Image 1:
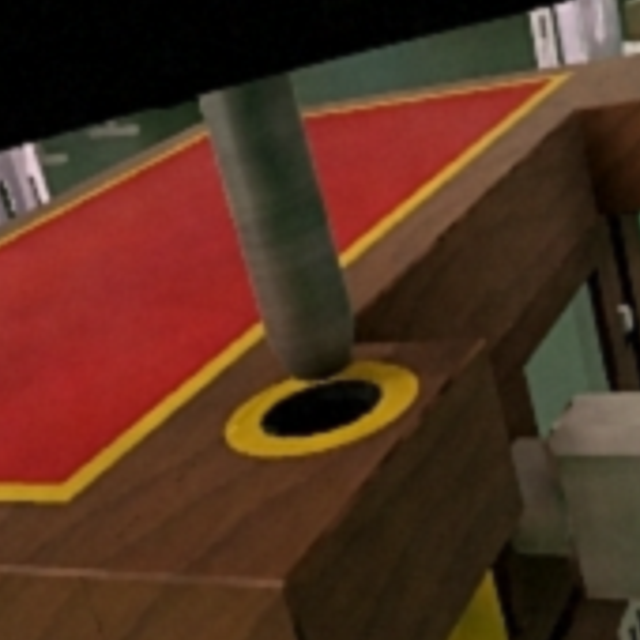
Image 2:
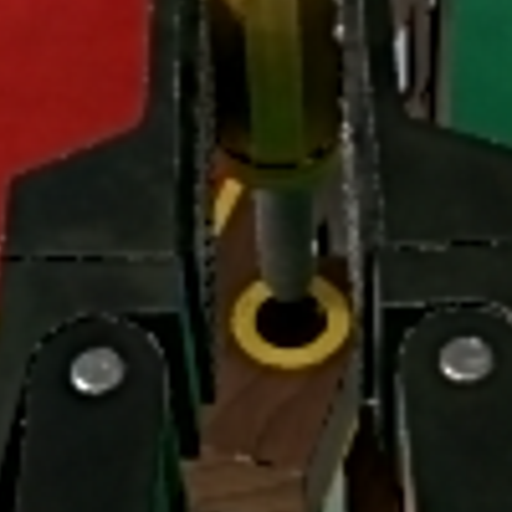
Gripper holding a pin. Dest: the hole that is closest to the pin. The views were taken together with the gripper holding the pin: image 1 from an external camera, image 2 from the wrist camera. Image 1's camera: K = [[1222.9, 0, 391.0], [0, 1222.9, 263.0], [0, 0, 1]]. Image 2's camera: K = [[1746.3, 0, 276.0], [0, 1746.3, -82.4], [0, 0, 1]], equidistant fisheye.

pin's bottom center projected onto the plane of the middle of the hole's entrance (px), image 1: [326, 386]
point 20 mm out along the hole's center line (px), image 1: [237, 112]
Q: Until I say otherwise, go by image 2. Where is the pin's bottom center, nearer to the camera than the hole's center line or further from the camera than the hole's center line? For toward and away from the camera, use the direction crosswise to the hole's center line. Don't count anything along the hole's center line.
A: further
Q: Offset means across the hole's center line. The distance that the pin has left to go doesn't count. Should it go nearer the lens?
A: Yes
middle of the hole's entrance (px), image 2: [291, 319]
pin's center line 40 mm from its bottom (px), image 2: [273, 28]
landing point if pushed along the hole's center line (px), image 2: [289, 296]
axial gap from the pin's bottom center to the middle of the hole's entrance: 1.1 mm
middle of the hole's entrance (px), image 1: [321, 406]
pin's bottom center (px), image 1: [322, 371]
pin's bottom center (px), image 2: [289, 290]
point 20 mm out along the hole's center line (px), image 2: [283, 203]
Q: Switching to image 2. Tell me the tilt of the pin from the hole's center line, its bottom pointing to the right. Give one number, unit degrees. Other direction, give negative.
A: -0.3
